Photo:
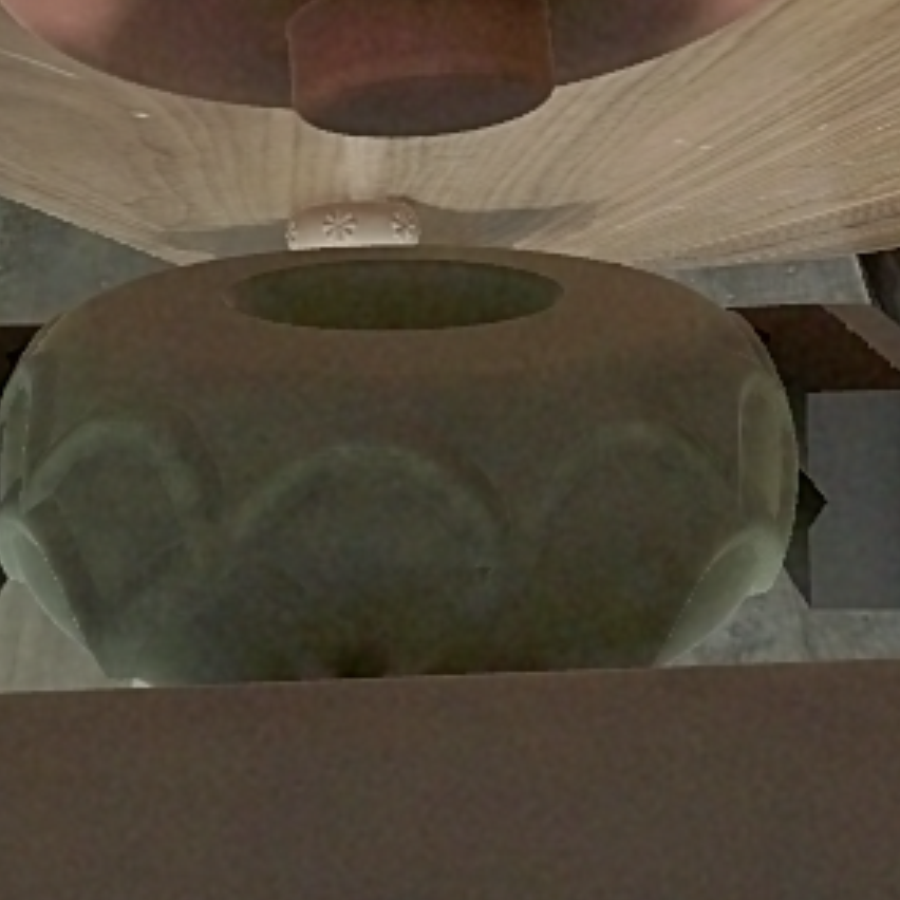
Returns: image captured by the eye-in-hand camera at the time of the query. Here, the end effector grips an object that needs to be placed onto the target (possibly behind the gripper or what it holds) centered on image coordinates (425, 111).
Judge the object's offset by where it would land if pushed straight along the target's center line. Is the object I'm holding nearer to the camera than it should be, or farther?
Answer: It's farther than it should be.

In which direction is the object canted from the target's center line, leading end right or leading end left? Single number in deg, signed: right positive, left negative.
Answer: +4

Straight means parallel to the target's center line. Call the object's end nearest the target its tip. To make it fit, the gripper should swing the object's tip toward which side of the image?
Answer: Left

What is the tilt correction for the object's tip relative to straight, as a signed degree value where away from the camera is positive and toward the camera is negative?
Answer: +13°

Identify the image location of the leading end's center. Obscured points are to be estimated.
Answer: [393, 287]

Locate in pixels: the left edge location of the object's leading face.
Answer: [70, 290]

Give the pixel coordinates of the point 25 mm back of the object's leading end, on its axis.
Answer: [396, 601]

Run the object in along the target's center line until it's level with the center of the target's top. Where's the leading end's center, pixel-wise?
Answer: [384, 130]

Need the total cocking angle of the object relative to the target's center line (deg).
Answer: 14°
